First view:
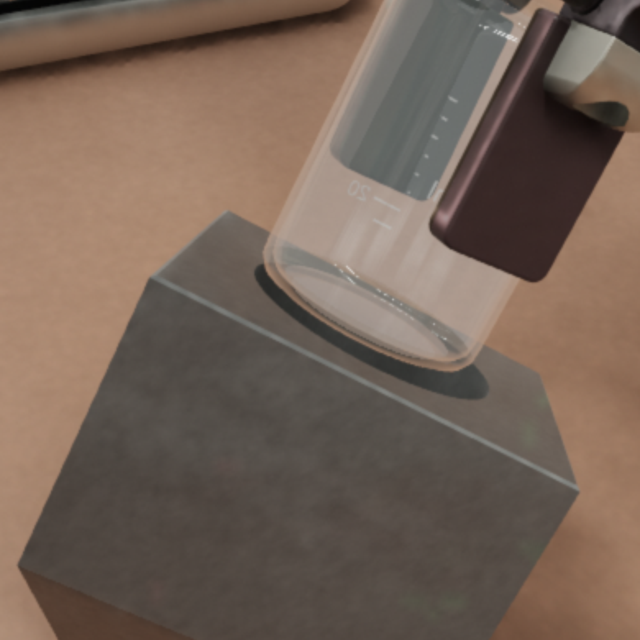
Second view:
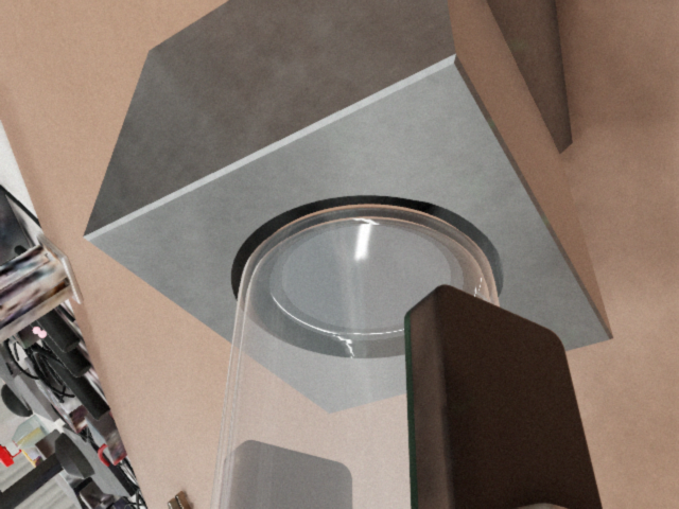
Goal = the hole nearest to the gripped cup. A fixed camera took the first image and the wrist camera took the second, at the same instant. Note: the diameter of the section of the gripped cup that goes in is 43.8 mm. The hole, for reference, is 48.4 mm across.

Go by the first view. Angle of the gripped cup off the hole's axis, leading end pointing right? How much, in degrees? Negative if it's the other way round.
0

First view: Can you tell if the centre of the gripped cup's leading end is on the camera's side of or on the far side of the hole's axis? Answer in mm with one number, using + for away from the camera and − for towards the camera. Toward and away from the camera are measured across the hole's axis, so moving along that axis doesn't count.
+1

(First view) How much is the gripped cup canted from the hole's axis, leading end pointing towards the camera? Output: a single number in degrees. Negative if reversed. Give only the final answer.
+1
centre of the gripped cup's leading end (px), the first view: x=363, y=319
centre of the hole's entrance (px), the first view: x=375, y=329
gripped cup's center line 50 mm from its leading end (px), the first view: x=493, y=74
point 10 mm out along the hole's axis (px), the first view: x=400, y=282
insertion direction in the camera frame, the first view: [-0.49, 0.83, 0.27]
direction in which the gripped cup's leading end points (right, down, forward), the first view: [-0.50, 0.83, 0.25]
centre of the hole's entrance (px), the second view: x=366, y=289
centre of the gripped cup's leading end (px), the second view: x=365, y=279
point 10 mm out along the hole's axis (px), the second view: x=366, y=336
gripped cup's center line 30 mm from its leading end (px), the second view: x=370, y=442
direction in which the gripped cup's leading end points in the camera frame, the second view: [0.00, -0.77, 0.64]
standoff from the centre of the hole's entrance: 0 mm
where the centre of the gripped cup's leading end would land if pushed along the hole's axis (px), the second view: x=365, y=278
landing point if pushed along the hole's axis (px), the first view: x=362, y=320
